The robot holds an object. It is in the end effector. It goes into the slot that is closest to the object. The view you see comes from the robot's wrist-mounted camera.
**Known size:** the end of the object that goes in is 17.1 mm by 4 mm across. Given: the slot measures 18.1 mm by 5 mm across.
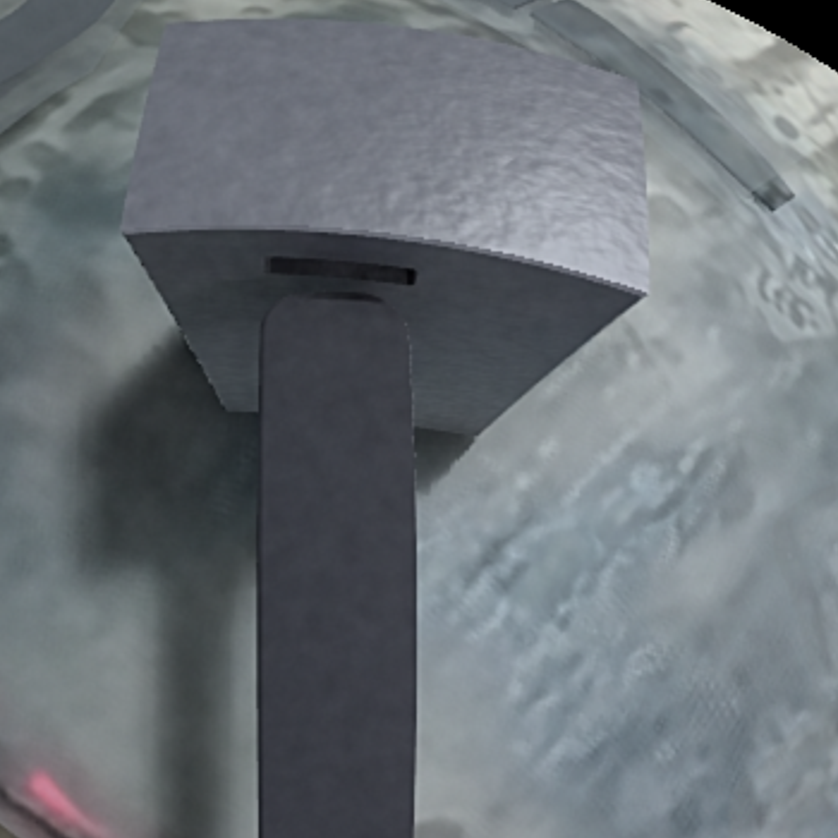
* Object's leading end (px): [333, 298]
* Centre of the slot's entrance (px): [339, 269]
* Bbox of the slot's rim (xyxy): [259, 256, 419, 286]
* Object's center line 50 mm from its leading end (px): [335, 694]
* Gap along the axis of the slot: 3 mm
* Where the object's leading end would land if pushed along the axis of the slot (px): [336, 275]
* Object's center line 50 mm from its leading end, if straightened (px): [298, 687]
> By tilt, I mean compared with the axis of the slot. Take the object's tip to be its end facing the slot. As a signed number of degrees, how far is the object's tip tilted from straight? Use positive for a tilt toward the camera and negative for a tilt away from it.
-11°
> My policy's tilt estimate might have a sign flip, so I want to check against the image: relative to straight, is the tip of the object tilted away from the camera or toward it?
The tip is tilted away from the camera.
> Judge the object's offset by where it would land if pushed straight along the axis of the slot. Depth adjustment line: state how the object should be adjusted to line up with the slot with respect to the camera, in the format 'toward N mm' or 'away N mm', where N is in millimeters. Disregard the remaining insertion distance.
toward 2 mm
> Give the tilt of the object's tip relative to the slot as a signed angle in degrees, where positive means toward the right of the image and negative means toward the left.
-5°
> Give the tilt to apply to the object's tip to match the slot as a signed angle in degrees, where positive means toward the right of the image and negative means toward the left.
+5°
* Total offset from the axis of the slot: 2 mm
